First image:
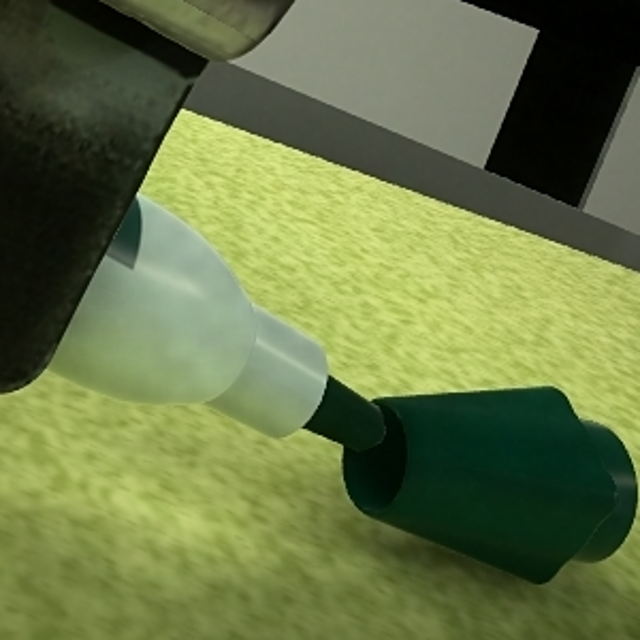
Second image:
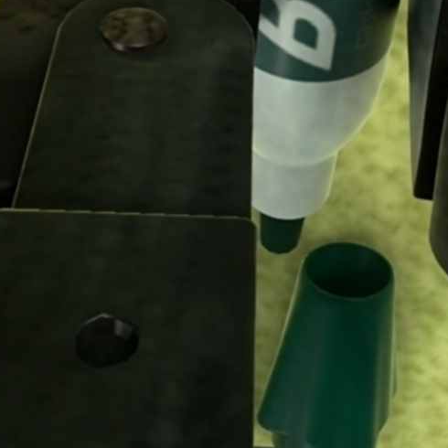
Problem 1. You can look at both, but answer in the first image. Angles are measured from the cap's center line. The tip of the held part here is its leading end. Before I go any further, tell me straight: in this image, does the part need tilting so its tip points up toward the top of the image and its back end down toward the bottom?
Yes

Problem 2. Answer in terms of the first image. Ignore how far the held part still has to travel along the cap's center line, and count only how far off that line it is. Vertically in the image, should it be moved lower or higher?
Lower

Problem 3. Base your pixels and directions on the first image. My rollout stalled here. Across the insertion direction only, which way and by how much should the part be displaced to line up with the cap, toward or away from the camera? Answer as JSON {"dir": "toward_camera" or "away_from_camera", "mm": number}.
{"dir": "away_from_camera", "mm": 11.8}

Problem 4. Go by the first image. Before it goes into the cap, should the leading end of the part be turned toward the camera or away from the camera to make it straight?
toward

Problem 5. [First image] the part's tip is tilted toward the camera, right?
no

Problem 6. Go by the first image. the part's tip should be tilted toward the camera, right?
yes
